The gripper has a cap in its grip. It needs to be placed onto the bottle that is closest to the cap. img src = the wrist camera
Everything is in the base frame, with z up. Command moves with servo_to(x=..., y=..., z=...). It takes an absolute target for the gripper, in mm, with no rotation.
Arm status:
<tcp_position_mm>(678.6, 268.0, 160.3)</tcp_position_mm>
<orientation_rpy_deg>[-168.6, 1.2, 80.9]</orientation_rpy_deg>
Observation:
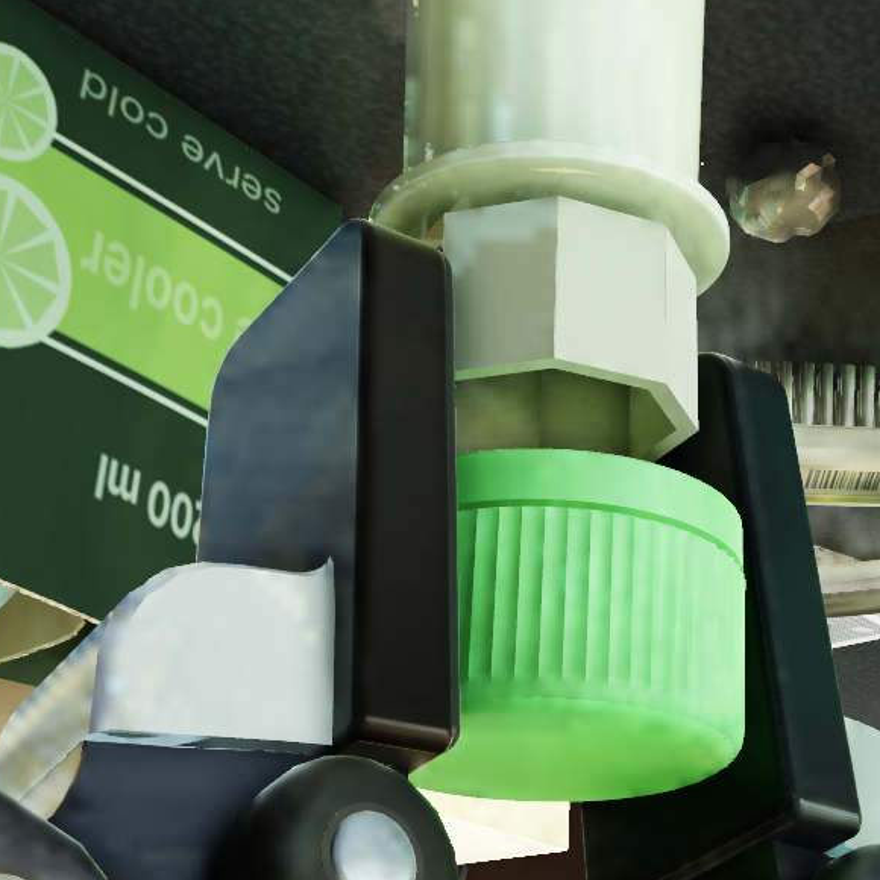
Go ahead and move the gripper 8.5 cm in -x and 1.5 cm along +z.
servo_to(x=593.6, y=268.0, z=175.3)
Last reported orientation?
[-168.6, 1.2, 80.9]
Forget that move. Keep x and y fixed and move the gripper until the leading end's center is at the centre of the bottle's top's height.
servo_to(x=678.6, y=268.0, z=153.2)
